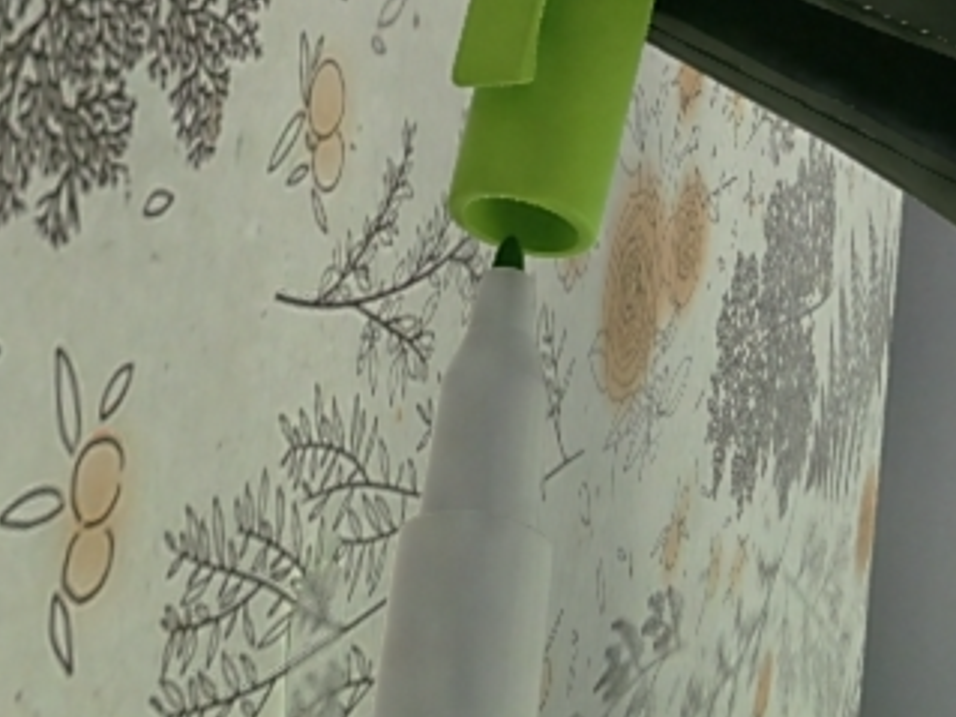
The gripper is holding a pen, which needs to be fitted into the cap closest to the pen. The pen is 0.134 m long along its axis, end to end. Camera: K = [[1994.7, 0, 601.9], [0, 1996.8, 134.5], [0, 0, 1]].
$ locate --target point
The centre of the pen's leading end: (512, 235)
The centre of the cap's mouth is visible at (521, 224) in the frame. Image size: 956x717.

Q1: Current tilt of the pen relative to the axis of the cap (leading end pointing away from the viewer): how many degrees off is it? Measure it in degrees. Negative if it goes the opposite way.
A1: 10

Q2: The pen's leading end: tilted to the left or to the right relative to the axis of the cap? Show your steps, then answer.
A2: Leading end at (512, 235)
30 mm back along its center line: (463, 637)
If it were straight, that would be at (408, 649)
The difference has a component of 50.0 px to the right
At about 15.52 px/mm, that's 50.0 / 15.52 = 3.2 mm
Its rear end leans asin(3.2 / 30) = 6° that way, so its leading end points to the left
Final answer: Left

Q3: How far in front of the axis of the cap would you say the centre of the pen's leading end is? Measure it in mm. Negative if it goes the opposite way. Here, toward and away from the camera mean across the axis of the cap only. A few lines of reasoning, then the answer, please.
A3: Leading end at (512, 235), cap at (521, 224)
Gap along the axis ≈ 0.4 mm
Pushed straight in, it lands at (513, 230)
Its miss has a component of 8.0 px away from the viewer
Scale that way ≈ 5.2 px/mm
Offset = 8.0 / 5.2 = 1.5 mm
Final answer: -1.5

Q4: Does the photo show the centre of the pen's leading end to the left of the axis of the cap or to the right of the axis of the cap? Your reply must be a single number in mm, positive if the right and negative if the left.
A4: -0.4

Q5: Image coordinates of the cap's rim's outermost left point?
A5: (463, 210)

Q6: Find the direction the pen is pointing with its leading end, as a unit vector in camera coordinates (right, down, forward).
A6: [0.08, -0.82, 0.57]

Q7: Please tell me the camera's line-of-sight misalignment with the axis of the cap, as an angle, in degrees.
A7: 68

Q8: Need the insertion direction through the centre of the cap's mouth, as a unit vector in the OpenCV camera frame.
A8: [0.21, -0.88, 0.42]
